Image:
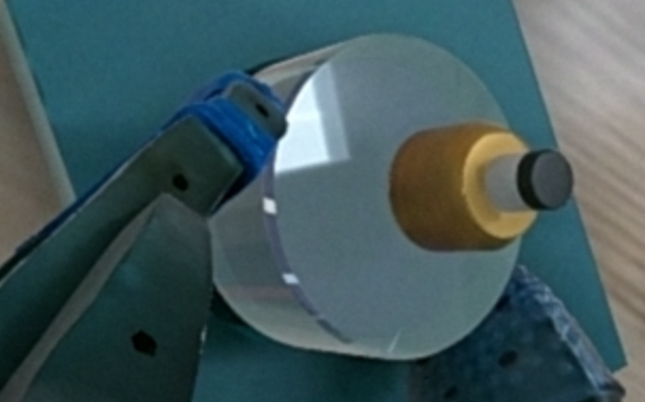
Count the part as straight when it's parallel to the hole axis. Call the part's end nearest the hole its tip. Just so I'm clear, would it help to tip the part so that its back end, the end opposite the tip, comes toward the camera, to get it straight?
Yes
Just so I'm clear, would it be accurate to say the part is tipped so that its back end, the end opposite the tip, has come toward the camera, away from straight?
No
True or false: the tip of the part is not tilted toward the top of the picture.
True
